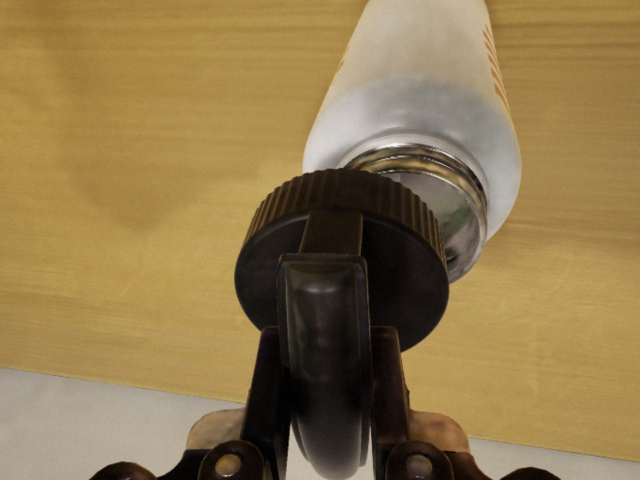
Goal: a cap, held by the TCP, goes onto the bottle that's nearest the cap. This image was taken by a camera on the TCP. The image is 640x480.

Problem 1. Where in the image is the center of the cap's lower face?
(344, 251)
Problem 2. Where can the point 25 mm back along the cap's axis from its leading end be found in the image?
(339, 302)
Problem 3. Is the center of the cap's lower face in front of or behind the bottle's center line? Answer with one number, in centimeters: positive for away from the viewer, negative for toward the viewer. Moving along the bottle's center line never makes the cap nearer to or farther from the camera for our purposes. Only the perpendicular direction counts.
-0.01
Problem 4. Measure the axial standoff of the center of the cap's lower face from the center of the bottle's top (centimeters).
1.30
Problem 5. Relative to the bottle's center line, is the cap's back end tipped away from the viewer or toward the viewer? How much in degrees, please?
1 deg toward
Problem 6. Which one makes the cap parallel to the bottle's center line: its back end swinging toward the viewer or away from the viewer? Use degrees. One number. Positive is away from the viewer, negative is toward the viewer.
1
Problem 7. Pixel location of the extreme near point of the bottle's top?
(417, 168)
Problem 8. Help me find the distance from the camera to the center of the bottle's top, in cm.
18.3 cm
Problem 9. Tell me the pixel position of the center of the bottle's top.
(402, 238)
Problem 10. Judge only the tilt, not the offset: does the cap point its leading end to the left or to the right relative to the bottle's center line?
Left
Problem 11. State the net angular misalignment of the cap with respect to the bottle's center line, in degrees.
5
